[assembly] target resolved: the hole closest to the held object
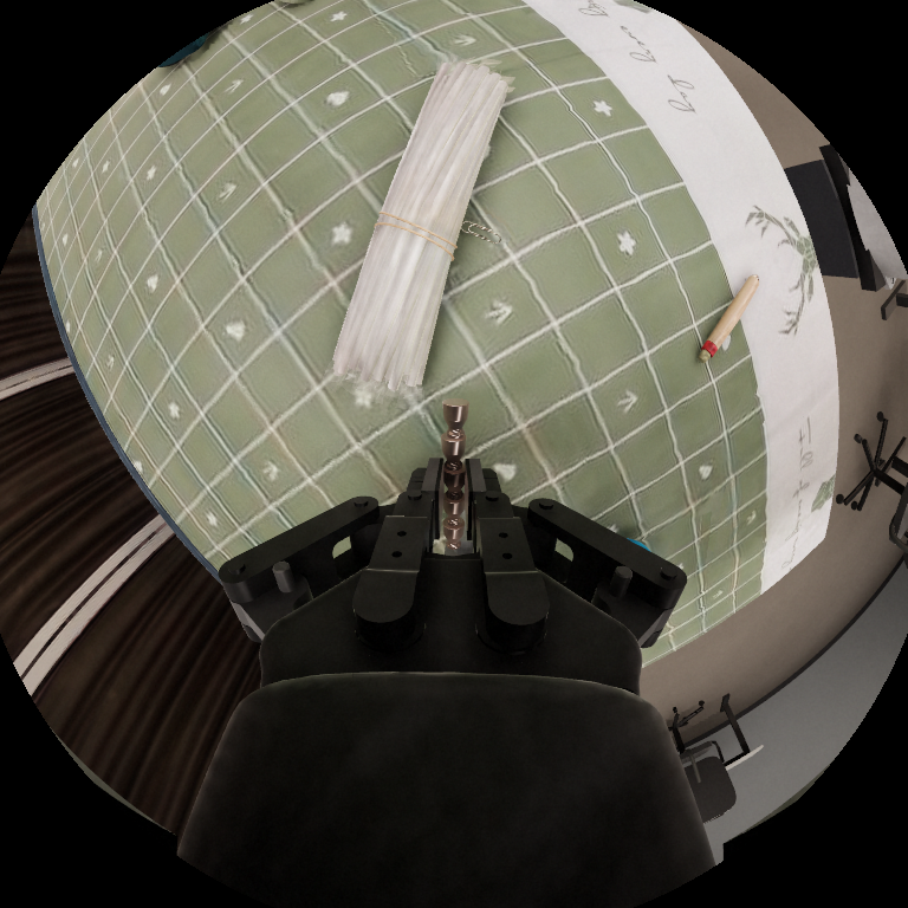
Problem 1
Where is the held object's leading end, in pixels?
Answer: (453, 545)
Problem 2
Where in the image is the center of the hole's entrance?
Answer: (464, 547)
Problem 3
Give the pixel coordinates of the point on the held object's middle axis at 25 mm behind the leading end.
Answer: (453, 507)
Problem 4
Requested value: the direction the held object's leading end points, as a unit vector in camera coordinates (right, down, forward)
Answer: [-0.01, 0.90, 0.43]
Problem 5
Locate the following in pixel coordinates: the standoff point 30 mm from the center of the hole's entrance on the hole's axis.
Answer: (461, 501)
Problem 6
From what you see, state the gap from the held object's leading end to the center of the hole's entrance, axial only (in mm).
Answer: 3.7
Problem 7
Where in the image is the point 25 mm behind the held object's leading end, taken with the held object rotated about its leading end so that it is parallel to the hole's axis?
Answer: (449, 506)
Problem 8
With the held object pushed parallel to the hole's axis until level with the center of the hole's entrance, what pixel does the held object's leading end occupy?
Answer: (454, 550)
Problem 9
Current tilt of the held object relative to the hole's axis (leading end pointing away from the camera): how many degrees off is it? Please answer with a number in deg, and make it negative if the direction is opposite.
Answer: 2.5
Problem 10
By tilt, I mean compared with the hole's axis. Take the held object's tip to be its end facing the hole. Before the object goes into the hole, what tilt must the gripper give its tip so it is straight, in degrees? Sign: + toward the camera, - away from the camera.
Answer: +2.5°
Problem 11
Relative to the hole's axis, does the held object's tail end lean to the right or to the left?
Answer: right
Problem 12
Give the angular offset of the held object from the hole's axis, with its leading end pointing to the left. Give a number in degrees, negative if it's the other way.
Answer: 4.6
